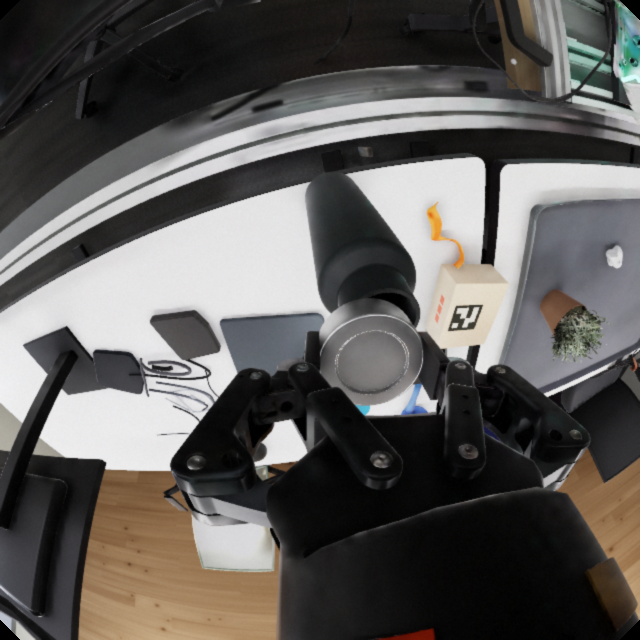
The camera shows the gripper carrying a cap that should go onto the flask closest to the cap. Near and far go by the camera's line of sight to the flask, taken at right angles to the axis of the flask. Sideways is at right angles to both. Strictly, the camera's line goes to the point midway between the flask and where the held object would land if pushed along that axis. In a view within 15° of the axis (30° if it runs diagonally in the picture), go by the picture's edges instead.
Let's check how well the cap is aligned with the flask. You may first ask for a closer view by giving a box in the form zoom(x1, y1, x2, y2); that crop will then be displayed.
zoom(280, 230, 490, 440)
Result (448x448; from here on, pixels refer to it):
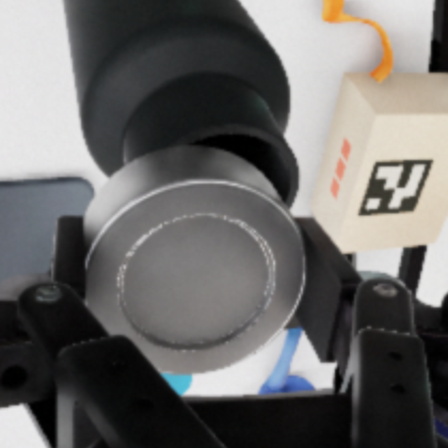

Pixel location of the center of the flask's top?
x=219, y=196

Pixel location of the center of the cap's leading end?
x=184, y=244

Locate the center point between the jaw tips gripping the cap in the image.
x=184, y=241

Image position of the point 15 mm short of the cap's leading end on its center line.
x=193, y=272

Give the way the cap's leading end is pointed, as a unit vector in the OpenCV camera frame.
[-0.01, -0.40, 0.92]

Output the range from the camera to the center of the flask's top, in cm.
18.3 cm

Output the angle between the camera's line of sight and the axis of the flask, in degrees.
43.1

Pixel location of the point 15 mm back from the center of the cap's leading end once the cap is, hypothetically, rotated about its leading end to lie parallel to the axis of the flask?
x=195, y=285

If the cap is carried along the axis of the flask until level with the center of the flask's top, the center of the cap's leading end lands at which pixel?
x=175, y=211

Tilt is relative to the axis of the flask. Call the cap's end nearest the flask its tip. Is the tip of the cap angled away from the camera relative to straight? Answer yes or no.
yes

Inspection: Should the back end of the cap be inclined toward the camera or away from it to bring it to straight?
The back end should be inclined 16.3° away from the camera.

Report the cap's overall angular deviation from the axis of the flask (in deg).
16.4
